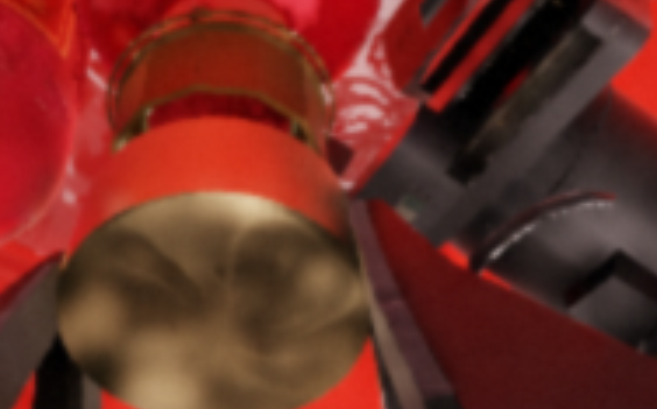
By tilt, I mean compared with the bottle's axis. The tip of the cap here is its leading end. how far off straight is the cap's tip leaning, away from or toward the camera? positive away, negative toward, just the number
+9°
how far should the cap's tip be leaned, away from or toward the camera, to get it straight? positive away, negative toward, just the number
-9°
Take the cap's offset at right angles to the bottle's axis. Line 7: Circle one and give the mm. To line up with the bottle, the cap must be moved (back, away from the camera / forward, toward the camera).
Back, away from the camera, 2.0 mm
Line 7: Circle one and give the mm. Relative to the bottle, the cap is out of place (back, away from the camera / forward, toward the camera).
Forward, toward the camera, 2.0 mm
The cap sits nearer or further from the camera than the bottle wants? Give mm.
Nearer, 2.0 mm.
